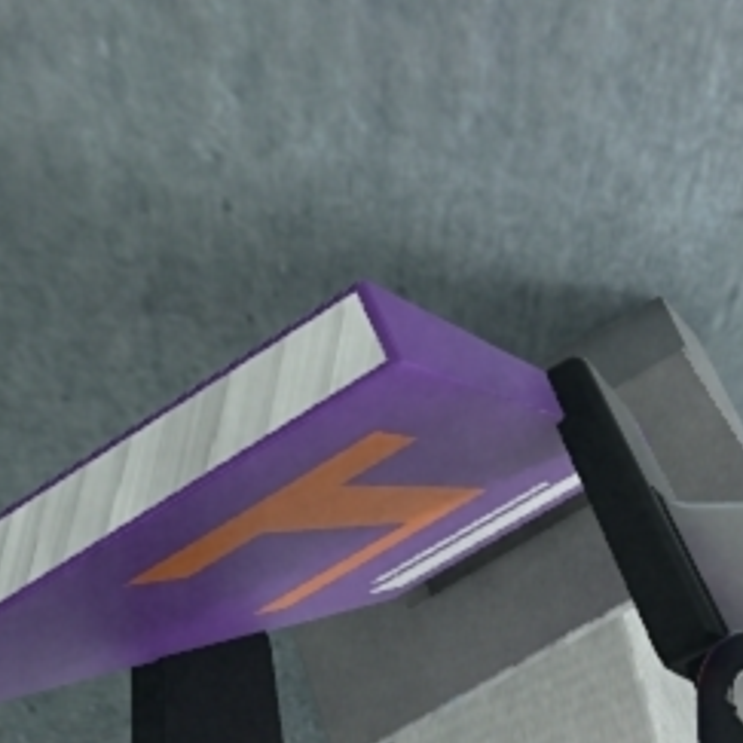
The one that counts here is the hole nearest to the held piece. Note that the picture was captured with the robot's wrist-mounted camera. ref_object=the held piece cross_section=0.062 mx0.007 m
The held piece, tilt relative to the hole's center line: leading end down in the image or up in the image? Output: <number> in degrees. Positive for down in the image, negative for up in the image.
-4
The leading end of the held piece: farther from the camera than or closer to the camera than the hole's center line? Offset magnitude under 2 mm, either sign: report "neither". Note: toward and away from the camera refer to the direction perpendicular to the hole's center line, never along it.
Closer
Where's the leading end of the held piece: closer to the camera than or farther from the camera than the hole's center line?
Closer
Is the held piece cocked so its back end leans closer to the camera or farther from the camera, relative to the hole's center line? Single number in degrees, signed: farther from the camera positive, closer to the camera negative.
-2
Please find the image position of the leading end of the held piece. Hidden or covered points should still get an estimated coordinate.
[511, 510]
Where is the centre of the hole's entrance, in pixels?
[519, 524]
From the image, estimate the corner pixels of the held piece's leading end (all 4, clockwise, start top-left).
[379, 566], [635, 418], [653, 449], [392, 598]
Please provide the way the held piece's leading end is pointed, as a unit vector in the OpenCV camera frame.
[0.29, 0.23, 0.93]
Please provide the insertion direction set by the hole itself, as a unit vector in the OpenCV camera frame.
[0.31, 0.30, 0.90]
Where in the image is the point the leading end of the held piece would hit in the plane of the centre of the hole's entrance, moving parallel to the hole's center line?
[534, 514]
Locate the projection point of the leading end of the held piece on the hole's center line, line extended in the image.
[496, 521]
